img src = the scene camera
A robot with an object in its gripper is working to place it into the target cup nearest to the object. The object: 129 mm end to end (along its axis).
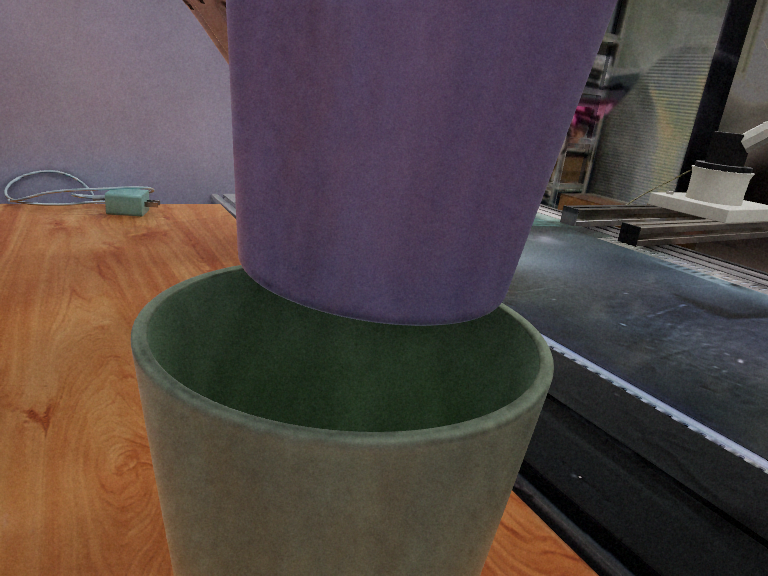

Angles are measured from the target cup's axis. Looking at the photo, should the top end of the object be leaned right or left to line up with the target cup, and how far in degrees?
Left, 3°
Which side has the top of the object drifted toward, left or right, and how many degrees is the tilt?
Right, 3°
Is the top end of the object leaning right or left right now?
Right
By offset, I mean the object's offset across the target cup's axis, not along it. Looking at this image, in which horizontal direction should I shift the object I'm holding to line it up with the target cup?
To the left.
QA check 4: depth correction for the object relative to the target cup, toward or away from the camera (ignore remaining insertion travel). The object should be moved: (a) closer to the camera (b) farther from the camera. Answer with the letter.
a
